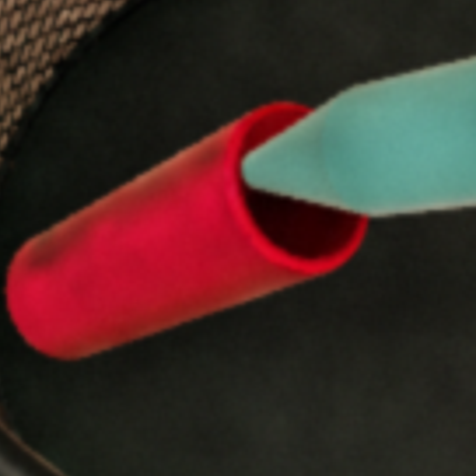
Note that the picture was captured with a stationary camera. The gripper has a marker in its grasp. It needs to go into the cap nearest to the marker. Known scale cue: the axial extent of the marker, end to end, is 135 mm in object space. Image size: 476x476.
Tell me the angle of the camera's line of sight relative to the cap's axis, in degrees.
40.3

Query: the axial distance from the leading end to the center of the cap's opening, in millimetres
3.5

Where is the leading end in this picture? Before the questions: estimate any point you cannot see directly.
(252, 170)

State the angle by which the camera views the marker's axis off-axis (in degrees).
41.7

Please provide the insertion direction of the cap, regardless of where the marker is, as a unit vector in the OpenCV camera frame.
[-0.63, 0.35, 0.70]

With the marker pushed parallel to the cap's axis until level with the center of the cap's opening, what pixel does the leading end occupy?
(230, 181)

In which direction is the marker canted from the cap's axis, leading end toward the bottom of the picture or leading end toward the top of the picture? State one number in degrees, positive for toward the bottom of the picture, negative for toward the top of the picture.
-10.4

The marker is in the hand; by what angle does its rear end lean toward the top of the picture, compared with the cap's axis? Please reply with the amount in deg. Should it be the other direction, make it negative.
-10.4

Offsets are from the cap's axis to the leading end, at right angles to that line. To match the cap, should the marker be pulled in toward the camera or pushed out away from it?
Pushed out

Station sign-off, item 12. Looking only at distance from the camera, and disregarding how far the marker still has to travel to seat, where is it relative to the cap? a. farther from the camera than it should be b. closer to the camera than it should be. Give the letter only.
b

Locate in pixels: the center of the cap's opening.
(302, 185)

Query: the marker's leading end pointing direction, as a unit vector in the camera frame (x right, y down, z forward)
[-0.71, 0.19, 0.68]

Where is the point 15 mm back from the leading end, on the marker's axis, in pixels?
(370, 150)

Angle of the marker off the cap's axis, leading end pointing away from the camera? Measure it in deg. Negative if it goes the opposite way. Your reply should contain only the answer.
-1.6
